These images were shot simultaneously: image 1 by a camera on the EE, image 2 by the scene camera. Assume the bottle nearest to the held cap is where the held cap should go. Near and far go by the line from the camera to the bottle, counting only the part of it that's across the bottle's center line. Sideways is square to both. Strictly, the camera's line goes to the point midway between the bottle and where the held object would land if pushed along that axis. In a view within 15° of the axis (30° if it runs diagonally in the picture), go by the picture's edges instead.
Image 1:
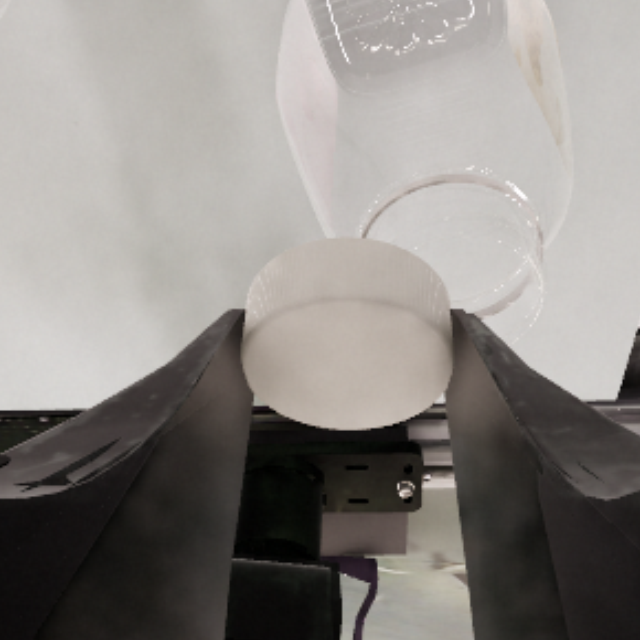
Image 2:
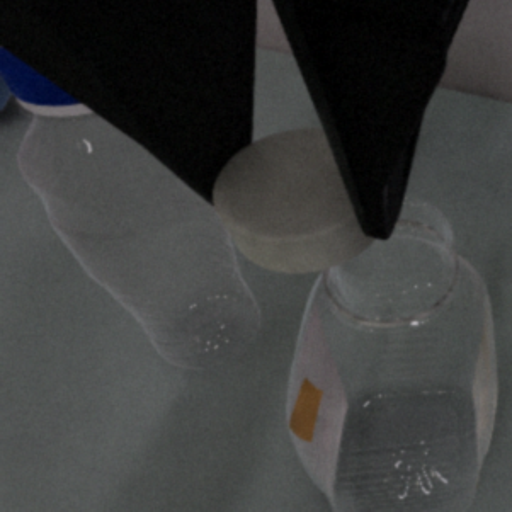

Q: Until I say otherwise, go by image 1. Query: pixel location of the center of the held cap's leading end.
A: [348, 312]

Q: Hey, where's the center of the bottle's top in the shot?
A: [457, 302]

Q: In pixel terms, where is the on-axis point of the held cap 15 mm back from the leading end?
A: [347, 368]

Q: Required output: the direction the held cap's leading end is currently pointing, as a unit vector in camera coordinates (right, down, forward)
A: [0.03, -0.70, 0.71]

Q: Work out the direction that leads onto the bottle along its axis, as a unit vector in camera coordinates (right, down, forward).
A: [0.02, -0.63, 0.78]

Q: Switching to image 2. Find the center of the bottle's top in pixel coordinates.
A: [390, 235]

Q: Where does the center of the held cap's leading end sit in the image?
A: [314, 212]

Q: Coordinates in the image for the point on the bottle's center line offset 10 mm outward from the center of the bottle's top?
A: [388, 213]

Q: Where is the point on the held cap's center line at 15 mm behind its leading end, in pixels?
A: [301, 178]

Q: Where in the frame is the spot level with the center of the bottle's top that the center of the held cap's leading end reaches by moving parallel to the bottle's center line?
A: [316, 219]

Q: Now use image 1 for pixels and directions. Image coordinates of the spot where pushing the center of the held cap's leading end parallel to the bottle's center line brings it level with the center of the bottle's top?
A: [348, 303]

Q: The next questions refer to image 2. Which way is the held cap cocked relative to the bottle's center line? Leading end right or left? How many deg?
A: right, 4 degrees

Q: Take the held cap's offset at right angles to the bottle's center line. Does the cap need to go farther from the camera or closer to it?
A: Closer to the camera, by 12.0 mm.

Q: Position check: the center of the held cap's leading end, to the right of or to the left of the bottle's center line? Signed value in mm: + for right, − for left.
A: -19.9

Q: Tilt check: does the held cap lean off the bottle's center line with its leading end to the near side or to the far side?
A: far side
